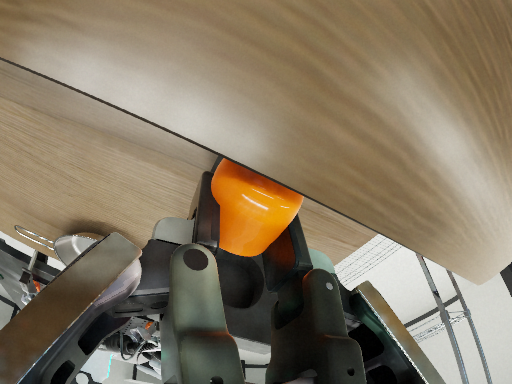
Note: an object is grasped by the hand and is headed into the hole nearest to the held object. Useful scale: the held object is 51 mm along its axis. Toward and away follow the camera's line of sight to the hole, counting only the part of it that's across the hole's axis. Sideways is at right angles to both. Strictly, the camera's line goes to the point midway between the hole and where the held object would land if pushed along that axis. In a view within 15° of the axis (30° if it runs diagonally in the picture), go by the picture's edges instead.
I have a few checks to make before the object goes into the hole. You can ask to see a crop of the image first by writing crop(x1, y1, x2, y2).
crop(120, 130, 330, 340)
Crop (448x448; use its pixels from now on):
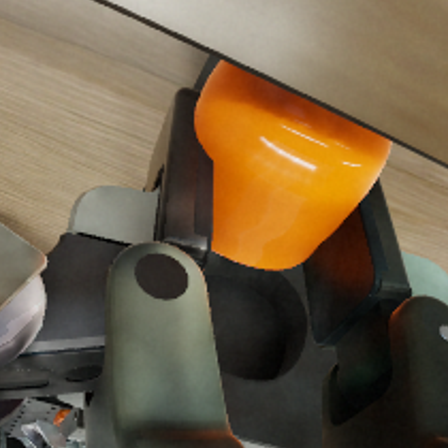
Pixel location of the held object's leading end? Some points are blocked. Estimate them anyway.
[245, 203]
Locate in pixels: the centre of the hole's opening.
[241, 313]
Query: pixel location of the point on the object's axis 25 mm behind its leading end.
[299, 114]
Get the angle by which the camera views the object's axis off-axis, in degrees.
44.0 deg
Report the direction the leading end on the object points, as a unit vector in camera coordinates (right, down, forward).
[-0.42, 0.68, 0.60]
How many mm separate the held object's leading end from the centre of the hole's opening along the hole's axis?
35.0 mm
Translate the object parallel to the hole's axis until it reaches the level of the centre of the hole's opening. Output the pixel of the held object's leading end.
[191, 286]
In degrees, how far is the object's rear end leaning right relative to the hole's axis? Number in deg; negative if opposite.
-0.6
